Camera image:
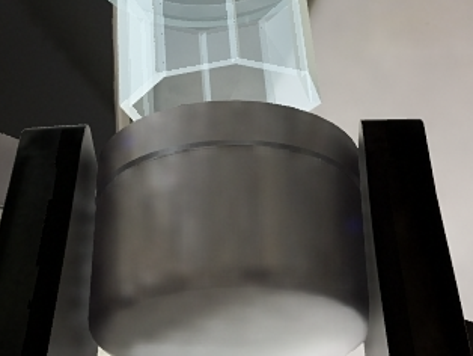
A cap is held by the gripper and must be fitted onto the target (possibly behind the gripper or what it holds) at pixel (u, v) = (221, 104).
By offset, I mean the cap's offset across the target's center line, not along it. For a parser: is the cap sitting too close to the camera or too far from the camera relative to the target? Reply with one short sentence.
It is too close to the camera.
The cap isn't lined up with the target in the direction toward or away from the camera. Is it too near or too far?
Too near
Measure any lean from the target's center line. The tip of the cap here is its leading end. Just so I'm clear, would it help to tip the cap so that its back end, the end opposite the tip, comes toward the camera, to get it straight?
No
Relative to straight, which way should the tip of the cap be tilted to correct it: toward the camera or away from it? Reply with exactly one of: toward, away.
toward
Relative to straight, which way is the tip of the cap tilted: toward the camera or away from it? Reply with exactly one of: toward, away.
away
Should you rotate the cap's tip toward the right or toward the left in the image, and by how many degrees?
Toward the left, 3.2°
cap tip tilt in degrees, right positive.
3.2
